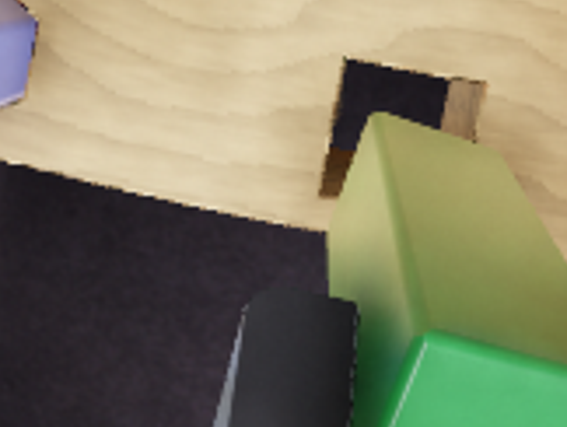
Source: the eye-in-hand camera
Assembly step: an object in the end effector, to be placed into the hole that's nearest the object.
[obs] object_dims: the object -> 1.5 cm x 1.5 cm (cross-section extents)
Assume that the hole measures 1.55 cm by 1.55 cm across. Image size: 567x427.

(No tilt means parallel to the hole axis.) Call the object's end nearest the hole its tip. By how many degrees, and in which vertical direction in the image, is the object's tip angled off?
5° up
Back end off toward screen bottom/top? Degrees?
Toward screen bottom, 5°
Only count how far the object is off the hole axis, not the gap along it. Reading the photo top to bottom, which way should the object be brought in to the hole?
Toward the top
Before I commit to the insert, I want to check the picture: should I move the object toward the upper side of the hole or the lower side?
Move it toward the upper side in the picture.
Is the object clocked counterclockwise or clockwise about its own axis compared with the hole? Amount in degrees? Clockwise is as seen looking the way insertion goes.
8 degrees clockwise
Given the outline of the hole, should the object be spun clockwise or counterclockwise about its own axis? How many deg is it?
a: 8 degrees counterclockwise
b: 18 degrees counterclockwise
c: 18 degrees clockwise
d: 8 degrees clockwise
a
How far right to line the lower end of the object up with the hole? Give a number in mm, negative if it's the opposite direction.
-1.0
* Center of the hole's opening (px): (402, 140)
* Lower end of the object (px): (414, 193)
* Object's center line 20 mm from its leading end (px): (434, 262)
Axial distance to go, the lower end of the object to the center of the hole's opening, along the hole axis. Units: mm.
Hard to tell when looking along the axis: probably 0 to 9 mm. A look from the side would settle it.
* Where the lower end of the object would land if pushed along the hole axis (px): (411, 183)
